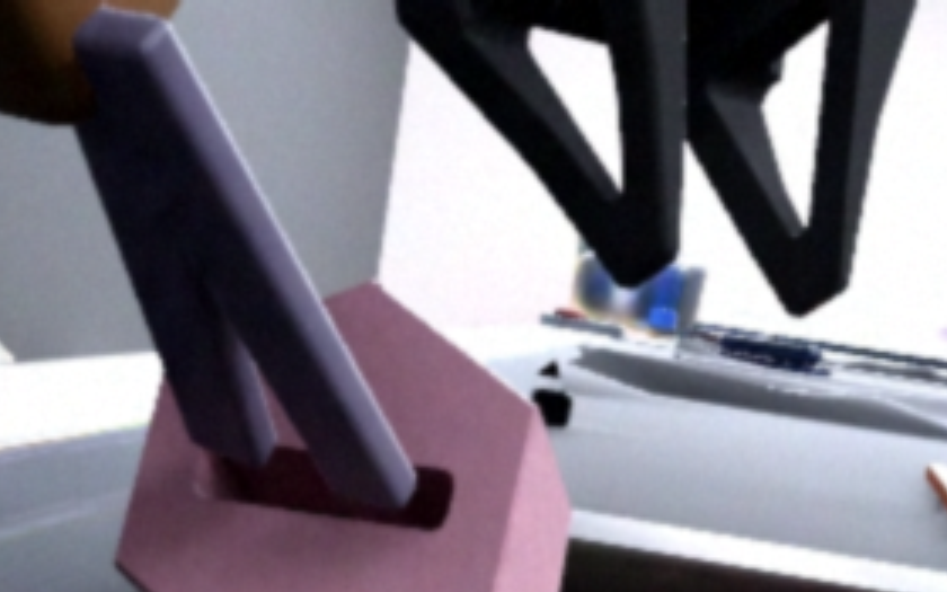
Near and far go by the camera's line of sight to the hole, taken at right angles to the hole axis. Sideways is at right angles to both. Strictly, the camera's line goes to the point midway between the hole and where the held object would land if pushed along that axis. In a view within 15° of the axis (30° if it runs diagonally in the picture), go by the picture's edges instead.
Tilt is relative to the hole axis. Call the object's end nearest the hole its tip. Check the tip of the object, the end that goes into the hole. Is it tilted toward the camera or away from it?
Toward the camera

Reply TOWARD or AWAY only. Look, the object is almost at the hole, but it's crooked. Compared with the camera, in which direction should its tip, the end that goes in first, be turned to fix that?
AWAY

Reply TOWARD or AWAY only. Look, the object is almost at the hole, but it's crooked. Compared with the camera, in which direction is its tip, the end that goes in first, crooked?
TOWARD

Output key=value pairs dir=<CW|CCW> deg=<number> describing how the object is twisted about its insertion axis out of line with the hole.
dir=CW deg=11
